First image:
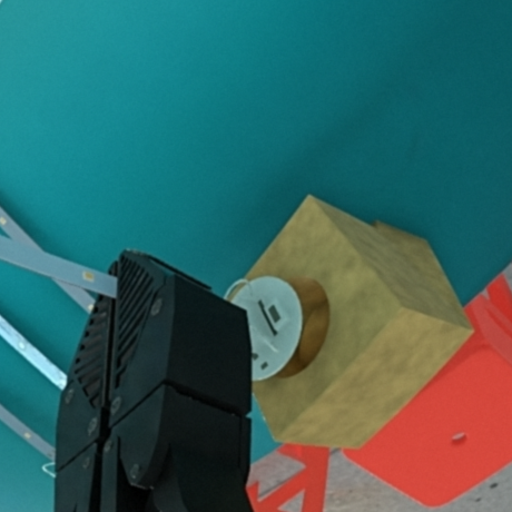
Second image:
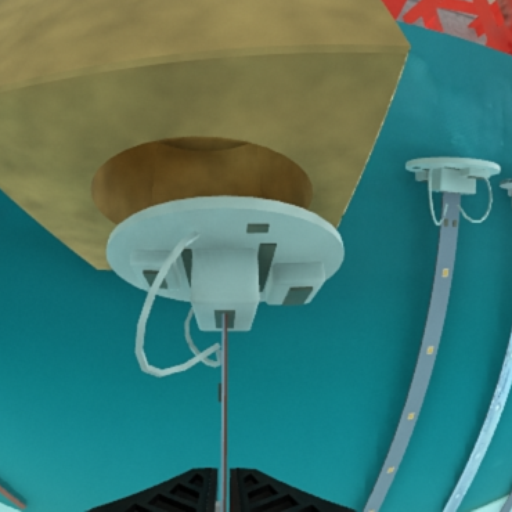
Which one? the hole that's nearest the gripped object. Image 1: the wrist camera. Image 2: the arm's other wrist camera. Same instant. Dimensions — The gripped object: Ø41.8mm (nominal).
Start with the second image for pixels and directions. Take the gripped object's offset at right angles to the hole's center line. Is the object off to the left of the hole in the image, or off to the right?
It's off to the right.
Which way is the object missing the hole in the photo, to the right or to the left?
It's missing it to the right.
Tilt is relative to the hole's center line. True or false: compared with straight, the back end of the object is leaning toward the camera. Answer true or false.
true
